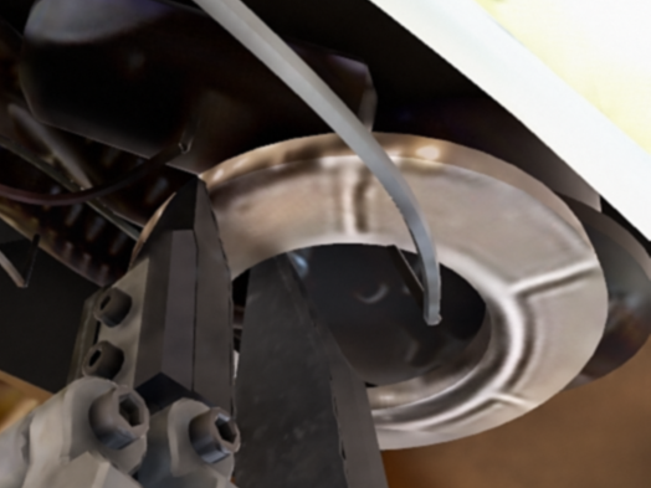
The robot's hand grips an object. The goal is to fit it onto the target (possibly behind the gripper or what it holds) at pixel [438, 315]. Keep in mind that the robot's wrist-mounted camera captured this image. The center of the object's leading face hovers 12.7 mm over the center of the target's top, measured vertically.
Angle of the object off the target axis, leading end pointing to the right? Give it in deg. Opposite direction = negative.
-9
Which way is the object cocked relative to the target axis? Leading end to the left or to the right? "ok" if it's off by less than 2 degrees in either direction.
Left
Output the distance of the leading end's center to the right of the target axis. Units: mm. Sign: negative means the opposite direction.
-21.7
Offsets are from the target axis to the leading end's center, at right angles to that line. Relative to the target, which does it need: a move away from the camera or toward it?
away
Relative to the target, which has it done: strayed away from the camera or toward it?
toward
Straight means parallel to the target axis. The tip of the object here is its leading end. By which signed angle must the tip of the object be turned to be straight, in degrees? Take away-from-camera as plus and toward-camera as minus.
-6°
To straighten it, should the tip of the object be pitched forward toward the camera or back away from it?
The tip should be pitched forward toward the camera.
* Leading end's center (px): x=342, y=316
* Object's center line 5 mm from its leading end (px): x=343, y=332
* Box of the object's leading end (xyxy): [128, 131, 597, 428]
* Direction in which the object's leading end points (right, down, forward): [0.15, -0.72, 0.67]
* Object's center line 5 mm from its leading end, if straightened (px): x=339, y=333
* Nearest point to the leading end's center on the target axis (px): x=434, y=358
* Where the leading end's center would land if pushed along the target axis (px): x=350, y=273
